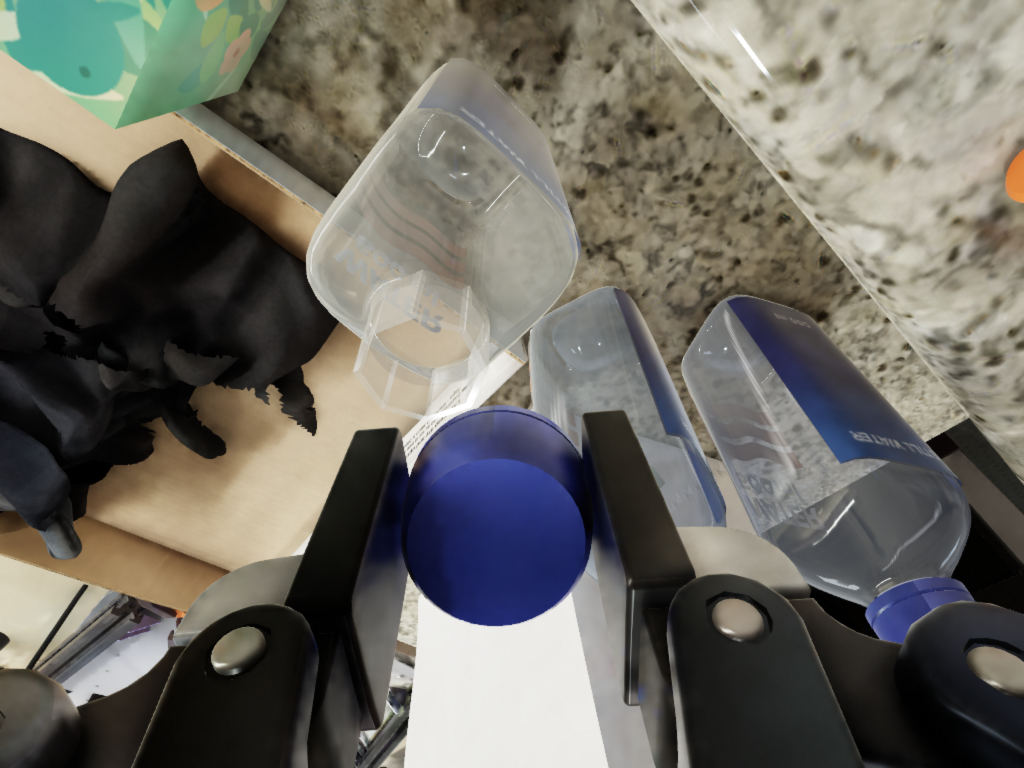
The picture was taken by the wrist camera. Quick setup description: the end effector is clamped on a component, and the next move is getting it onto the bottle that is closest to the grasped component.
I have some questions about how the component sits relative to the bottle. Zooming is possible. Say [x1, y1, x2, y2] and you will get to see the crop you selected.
[270, 200, 720, 650]
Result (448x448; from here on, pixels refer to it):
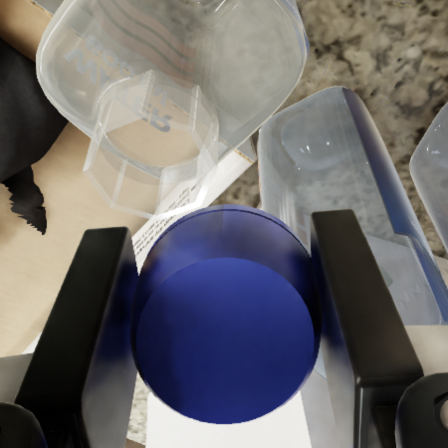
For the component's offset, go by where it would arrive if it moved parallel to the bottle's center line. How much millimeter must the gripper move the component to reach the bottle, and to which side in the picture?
16.3 mm to the left
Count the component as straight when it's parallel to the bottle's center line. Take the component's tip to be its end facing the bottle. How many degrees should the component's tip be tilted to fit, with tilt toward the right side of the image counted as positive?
-4°
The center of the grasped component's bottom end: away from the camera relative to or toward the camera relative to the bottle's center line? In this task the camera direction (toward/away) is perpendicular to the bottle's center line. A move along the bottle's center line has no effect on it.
Away
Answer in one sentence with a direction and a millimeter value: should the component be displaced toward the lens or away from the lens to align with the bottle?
It should be displaced 10.6 mm toward the lens.
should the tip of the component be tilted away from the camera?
no
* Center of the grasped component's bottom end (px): (228,289)
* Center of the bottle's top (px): (150,170)
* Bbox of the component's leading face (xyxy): [140, 203, 315, 370]
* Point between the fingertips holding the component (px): (224,264)
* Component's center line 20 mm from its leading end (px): (224,338)
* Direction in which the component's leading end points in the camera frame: [0.00, -0.16, 0.99]
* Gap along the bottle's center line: 19.3 mm
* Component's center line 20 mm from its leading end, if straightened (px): (228,390)
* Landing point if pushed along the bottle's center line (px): (228,218)
